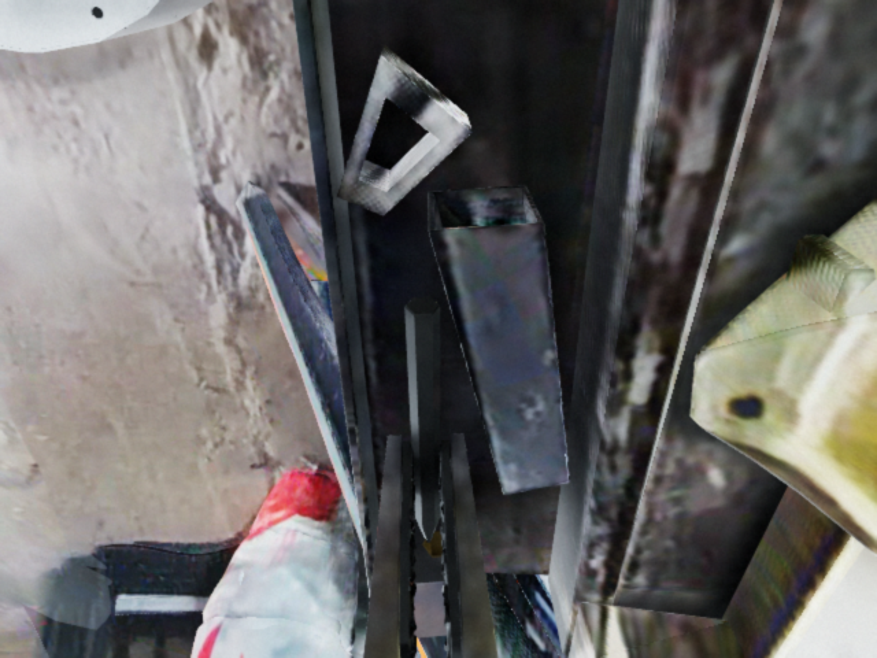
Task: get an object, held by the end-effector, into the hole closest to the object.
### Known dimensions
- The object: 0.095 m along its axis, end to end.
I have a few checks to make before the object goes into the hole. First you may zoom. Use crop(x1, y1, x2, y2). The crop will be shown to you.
crop(360, 430, 520, 590)
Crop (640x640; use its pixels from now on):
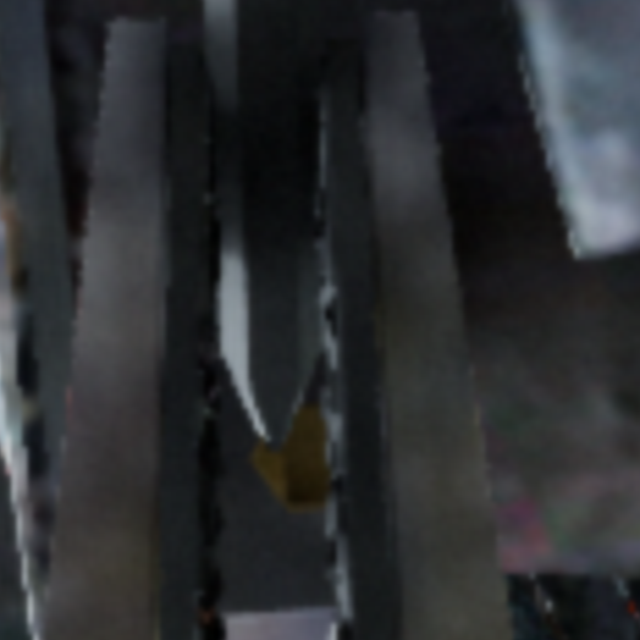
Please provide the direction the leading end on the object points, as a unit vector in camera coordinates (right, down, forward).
[0.00, 0.78, 0.63]
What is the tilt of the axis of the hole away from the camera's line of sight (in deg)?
35 degrees
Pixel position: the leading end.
(274, 447)
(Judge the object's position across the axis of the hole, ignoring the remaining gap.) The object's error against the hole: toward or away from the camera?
Toward
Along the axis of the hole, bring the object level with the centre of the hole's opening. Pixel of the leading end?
(275, 493)
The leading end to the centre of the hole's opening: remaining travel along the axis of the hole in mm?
6.1 mm
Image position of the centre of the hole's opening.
(317, 454)
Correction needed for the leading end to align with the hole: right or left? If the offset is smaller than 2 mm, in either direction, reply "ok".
Right
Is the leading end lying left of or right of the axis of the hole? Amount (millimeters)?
Left, 3.6 mm
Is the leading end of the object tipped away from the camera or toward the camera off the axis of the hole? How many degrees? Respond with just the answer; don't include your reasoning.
Away, 5 degrees
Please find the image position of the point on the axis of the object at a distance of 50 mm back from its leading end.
(264, 44)
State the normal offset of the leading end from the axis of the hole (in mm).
5.1 mm
